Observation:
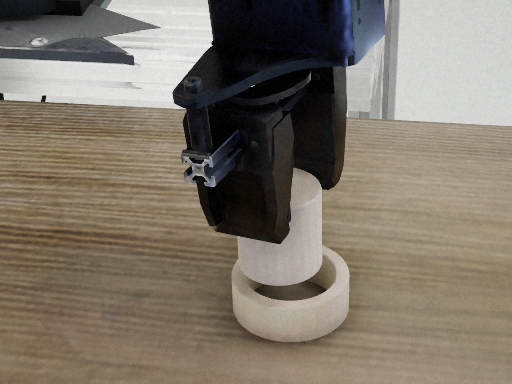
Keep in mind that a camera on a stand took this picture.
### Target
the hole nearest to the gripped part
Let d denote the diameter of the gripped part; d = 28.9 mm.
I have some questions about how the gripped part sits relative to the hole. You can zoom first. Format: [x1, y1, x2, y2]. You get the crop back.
[190, 204, 370, 384]
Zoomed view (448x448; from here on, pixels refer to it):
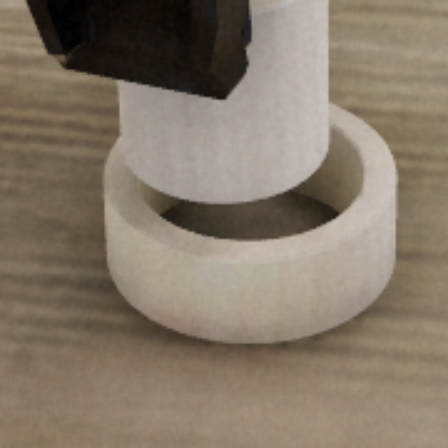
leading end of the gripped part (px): (225, 143)
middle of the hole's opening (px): (249, 169)
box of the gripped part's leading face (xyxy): [121, 85, 328, 204]
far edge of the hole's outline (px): (248, 104)
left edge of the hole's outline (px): (134, 170)
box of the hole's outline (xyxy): [136, 104, 364, 238]
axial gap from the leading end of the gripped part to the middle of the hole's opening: 4 mm
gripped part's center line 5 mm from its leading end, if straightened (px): (224, 113)
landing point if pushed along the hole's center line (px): (225, 165)

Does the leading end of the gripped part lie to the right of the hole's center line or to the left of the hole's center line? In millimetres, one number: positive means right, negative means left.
-3

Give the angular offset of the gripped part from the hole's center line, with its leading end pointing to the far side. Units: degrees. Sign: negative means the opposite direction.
-0.3

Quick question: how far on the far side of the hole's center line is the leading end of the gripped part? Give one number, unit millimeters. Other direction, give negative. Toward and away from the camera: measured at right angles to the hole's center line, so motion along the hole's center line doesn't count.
+1

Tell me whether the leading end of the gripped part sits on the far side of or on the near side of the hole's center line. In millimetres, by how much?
far side, 1 mm

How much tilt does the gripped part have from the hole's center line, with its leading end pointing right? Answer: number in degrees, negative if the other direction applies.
+0.8
